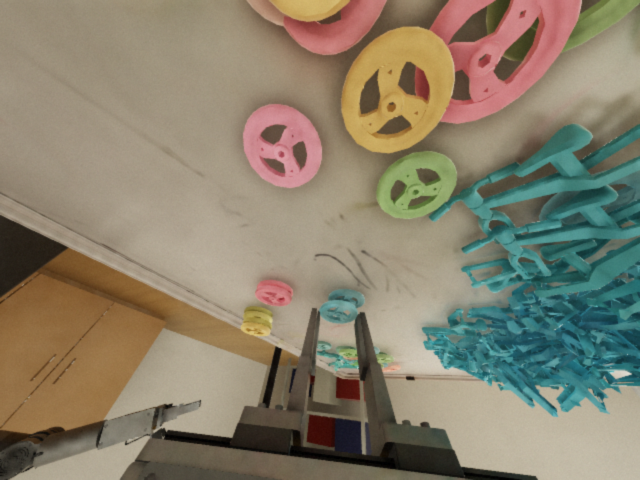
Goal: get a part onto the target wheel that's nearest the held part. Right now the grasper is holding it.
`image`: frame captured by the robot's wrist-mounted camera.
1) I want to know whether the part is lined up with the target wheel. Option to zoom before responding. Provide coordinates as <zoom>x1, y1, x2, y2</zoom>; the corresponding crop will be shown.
<zoom>290, 250, 390, 350</zoom>
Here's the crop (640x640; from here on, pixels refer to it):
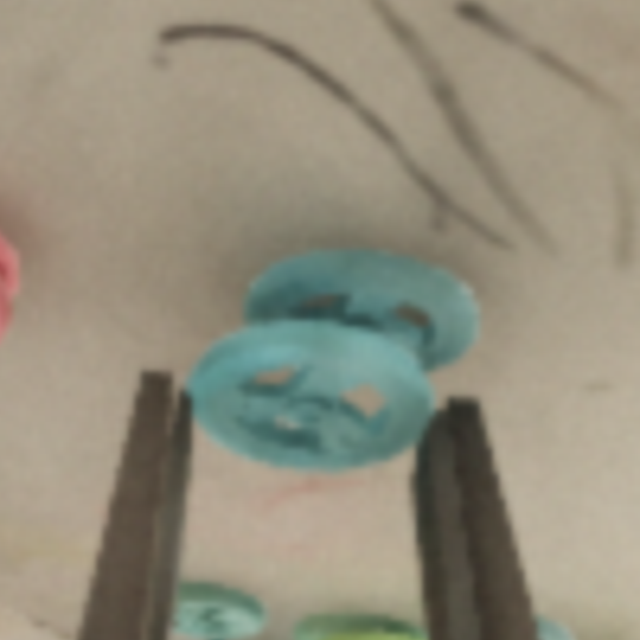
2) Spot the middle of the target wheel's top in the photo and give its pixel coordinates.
(358, 336)
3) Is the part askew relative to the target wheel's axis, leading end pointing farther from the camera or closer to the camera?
Farther
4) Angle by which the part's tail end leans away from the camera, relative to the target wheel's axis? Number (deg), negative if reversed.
-6.8
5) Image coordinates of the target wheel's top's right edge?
(477, 343)
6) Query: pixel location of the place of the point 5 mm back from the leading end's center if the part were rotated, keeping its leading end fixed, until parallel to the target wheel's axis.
(308, 420)
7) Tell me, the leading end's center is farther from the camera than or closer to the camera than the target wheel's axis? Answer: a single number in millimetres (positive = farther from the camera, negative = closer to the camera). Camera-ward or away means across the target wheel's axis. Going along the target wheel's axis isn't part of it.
0
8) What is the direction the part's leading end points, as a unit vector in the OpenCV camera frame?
[0.09, -0.63, 0.77]
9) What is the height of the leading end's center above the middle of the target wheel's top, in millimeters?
6
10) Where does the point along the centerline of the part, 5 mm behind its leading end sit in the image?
(309, 418)
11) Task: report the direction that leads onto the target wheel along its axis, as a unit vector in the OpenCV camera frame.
[0.10, -0.72, 0.69]
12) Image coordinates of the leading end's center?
(310, 381)
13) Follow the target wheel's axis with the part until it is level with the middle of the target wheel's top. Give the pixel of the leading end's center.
(311, 334)
